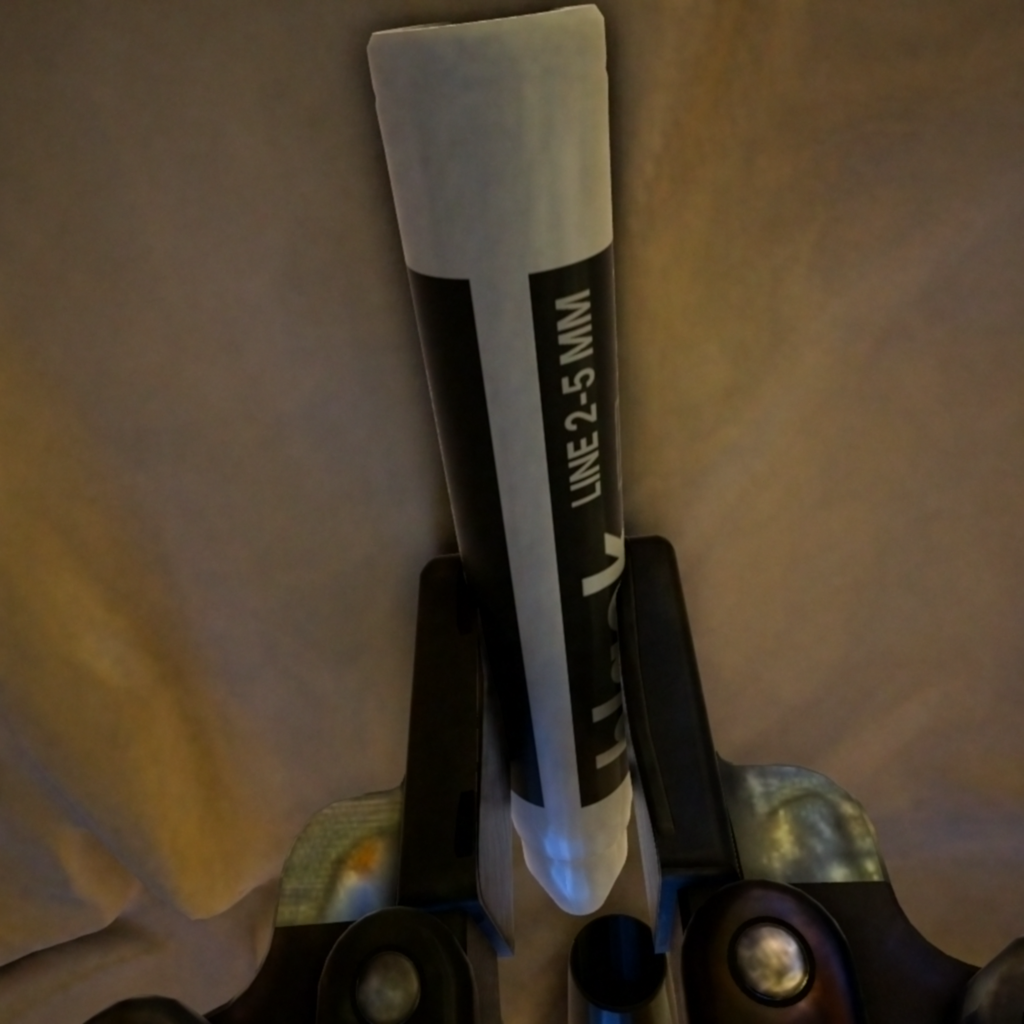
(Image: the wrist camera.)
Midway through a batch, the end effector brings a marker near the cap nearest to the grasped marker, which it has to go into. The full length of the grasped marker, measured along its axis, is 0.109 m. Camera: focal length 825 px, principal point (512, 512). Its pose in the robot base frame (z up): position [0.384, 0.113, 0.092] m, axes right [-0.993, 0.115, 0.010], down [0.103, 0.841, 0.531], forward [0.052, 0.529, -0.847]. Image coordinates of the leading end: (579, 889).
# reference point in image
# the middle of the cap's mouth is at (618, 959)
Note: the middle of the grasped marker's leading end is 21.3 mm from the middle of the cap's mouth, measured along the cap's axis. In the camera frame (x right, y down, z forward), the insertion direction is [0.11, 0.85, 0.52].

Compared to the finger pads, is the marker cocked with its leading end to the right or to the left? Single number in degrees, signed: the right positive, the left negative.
0

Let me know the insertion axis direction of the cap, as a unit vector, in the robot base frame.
[0.00, 1.00, 0.01]

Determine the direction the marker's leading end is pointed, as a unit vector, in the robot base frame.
[0.00, 1.00, 0.00]

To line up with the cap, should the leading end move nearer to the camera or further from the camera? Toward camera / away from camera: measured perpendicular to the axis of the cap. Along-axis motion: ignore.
further

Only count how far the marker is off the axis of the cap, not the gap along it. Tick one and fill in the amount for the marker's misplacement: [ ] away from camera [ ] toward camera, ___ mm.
Toward camera, 1.5 mm

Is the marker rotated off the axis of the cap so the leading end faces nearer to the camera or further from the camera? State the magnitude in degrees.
1° further

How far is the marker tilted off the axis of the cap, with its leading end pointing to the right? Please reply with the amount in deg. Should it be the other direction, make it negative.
0

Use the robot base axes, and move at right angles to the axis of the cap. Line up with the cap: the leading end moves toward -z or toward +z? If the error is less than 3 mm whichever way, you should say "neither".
neither

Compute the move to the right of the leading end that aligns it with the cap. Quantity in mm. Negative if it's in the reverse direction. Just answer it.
+4.7

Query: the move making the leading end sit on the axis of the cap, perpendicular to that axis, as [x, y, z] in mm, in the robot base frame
[-4.7, 0.0, -1.5]

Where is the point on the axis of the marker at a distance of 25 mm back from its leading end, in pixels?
(567, 773)

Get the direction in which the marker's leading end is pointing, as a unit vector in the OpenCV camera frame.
[0.11, 0.84, 0.53]

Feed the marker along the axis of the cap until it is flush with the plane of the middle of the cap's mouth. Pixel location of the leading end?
(589, 970)
